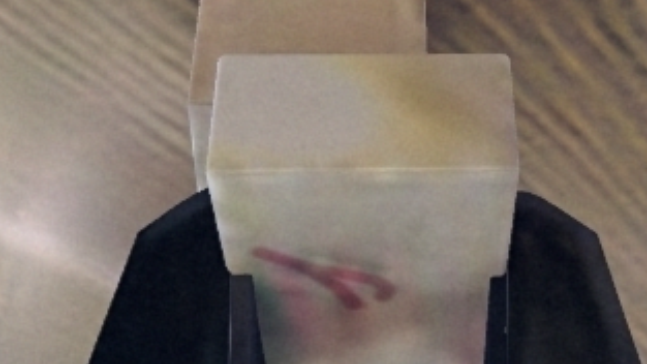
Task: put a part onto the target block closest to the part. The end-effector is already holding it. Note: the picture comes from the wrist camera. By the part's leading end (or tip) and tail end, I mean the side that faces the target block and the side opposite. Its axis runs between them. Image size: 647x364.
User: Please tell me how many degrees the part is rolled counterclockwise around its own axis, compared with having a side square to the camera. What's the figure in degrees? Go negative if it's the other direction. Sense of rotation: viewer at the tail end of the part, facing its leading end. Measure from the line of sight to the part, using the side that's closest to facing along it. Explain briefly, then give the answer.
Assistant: Across its leading end, its midline runs from (248, 220) to (491, 218)
Square to the camera, that would run from (248, 219) to (491, 219)
So it's rolled about 1° counterclockwise
So: +1

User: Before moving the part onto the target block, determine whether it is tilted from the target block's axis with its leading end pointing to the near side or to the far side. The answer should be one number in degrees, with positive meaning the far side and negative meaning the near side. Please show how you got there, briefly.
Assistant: Leading end at (370, 219)
10 mm back along its center line: (370, 292)
If it were straight, that would be at (369, 293)
The difference has a component of 0.8 px to the near side
At about 4.36 px/mm, that's 0.8 / 4.36 = 0.2 mm
Its tail end leans asin(0.2 / 10) = 1° that way, so its leading end points to the far side
So: +1

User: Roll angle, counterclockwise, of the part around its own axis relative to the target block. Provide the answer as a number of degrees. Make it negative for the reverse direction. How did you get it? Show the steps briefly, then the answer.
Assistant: Across its leading end, its midline runs from (248, 220) to (491, 218)
Matched to the target block, that would run from (248, 216) to (490, 222)
So it's rolled about 4° counterclockwise
So: +4

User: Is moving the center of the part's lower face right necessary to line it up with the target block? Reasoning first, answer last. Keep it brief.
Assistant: Leading end at (370, 219), target block at (307, 176)
Gap along the axis ≈ 10.0 mm
Pushed straight on, it lands at (371, 151)
Its miss has a component of 62.9 px right
Scale that way ≈ 8.02 px/mm
Offset = 62.9 / 8.02 = 7.8 mm
So: No

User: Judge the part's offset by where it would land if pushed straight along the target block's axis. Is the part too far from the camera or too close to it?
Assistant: Too close to the camera, by 5.8 mm.

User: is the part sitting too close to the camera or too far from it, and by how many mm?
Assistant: too close to the camera, 5.8 mm
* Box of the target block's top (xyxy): [183, 102, 430, 239]
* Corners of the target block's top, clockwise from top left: (183, 102), (430, 111), (412, 239), (200, 234)
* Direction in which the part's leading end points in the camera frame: [-0.04, -0.80, 0.60]
